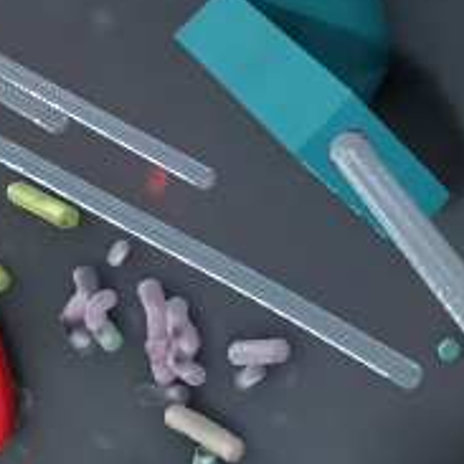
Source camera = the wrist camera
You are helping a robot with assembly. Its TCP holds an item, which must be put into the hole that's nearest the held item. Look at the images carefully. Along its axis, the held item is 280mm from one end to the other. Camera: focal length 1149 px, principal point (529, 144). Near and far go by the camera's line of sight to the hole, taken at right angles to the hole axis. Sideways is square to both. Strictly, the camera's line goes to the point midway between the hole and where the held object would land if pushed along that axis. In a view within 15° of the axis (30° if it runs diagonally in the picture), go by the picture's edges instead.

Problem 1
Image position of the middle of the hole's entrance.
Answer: (349, 149)
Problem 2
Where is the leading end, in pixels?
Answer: (341, 141)
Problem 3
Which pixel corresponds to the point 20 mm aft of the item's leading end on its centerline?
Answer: (393, 206)
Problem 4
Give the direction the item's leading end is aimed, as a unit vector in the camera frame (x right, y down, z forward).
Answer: [-0.55, -0.57, 0.62]
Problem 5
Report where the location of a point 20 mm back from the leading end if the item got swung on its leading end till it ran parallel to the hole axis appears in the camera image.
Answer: (399, 194)
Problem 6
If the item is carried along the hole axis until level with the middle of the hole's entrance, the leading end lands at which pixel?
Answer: (340, 139)
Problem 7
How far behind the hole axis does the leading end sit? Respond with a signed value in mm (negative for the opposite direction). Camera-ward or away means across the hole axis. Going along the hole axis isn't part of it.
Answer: -3.3
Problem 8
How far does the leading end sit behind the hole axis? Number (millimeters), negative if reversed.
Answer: -3.3
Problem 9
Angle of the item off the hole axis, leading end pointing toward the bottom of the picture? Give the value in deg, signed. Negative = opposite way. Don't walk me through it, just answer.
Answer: -6
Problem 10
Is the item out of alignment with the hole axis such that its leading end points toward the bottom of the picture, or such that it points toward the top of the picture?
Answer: up
